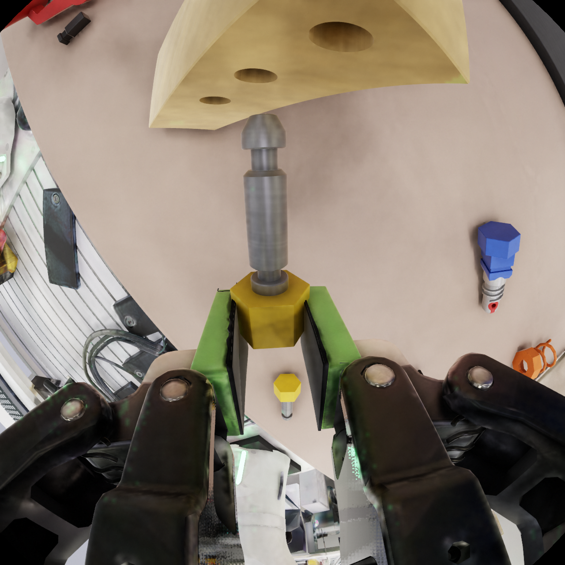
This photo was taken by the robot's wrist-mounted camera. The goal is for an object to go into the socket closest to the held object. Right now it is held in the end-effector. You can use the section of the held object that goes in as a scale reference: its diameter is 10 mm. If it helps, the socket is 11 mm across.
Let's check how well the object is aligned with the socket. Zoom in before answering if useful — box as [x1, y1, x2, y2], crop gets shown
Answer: [140, 0, 420, 280]
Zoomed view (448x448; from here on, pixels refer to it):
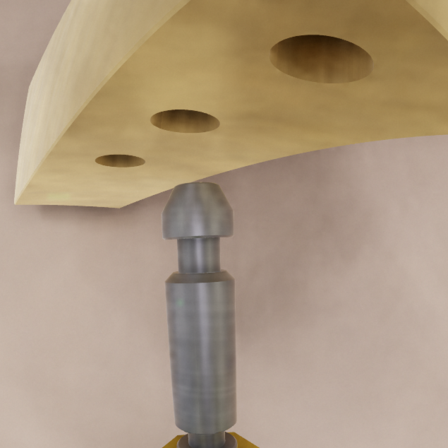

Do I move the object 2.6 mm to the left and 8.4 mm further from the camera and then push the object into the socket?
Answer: Not yet. Swing the object's back end 7 degrees to the left and 5 degrees nearer to the camera, pivoting on its leading end. Then make that move, and push it straight in.
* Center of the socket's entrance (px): [184, 122]
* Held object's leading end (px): [196, 184]
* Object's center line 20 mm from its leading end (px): [201, 321]
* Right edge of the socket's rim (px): [219, 124]

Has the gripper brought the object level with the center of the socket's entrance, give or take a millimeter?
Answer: No
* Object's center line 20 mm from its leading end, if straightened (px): [185, 323]
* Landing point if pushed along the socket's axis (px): [205, 103]
